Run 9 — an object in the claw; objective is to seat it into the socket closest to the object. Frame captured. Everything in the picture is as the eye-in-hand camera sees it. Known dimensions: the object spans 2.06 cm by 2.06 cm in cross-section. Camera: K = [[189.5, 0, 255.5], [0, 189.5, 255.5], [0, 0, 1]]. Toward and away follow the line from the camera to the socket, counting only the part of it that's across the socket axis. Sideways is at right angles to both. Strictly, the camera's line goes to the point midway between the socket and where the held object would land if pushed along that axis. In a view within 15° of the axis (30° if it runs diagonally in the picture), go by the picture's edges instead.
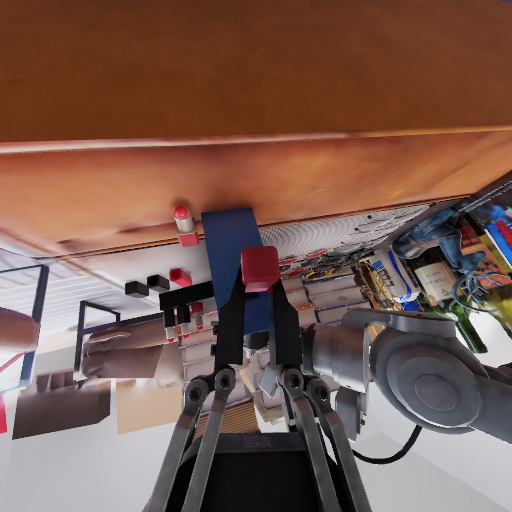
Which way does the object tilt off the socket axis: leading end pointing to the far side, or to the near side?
Far side
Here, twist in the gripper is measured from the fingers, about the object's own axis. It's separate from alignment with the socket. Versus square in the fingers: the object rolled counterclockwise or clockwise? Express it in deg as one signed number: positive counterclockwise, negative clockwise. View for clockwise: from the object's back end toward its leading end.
7
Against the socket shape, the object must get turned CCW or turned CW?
CCW
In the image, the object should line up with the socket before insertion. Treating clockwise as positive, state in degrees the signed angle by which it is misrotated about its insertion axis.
+8°
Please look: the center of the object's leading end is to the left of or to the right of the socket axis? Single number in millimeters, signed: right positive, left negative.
0.4
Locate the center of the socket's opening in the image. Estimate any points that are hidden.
(248, 287)
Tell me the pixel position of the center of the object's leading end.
(253, 278)
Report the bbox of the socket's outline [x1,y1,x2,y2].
[235, 274, 262, 301]
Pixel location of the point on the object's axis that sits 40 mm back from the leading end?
(260, 265)
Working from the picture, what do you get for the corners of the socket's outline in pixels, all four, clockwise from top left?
(235, 278), (257, 274), (262, 296), (240, 301)
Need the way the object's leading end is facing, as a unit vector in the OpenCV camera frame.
[-0.10, 0.30, 0.95]
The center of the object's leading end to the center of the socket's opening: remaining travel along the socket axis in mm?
Can't tell exactly at this size: about 19 to 38 mm. A closer look would settle it.
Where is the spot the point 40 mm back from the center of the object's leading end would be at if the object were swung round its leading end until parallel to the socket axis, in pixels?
(263, 258)
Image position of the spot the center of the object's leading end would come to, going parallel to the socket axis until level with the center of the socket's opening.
(249, 287)
